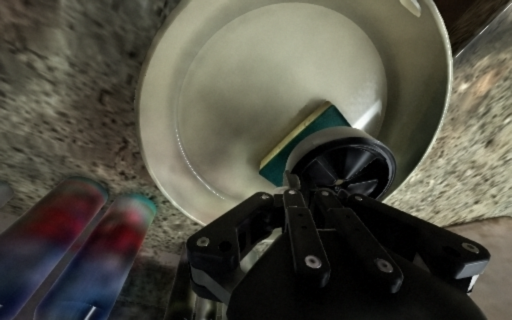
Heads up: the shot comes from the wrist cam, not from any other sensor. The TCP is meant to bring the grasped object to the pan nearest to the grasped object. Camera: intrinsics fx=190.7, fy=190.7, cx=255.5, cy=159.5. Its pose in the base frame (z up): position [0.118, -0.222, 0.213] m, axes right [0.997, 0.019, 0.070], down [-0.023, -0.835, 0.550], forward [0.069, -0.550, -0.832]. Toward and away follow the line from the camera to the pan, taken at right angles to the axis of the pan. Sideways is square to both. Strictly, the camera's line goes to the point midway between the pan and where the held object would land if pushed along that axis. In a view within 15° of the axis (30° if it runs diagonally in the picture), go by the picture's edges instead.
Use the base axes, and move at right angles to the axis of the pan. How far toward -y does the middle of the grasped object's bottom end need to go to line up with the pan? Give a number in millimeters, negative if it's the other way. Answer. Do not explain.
-8
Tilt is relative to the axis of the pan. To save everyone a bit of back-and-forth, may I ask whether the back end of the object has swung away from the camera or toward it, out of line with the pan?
Toward
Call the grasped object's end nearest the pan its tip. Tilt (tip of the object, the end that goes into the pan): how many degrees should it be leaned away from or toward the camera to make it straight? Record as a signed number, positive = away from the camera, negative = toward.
-2.3°
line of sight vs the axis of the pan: 35.1°
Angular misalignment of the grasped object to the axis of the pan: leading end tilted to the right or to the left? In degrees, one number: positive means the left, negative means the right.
-0.1
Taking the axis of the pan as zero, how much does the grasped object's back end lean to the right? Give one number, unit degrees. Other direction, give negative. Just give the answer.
-0.1
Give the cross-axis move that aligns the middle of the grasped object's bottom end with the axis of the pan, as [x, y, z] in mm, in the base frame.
[-35.6, 7.9, 0.0]
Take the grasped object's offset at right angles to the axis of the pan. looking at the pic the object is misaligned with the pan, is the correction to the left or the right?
to the left
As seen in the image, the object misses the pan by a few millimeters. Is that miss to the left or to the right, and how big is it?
To the right, 25 mm
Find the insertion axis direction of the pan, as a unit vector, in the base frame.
[0.00, 0.00, -1.00]
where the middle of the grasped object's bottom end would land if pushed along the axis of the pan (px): (326, 160)
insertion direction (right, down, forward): [-0.07, -0.55, 0.83]
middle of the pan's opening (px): (293, 154)
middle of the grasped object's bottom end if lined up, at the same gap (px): (296, 160)
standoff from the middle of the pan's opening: 11 mm
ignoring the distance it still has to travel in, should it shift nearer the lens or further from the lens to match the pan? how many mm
nearer the lens, 26 mm
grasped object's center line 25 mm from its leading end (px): (342, 182)
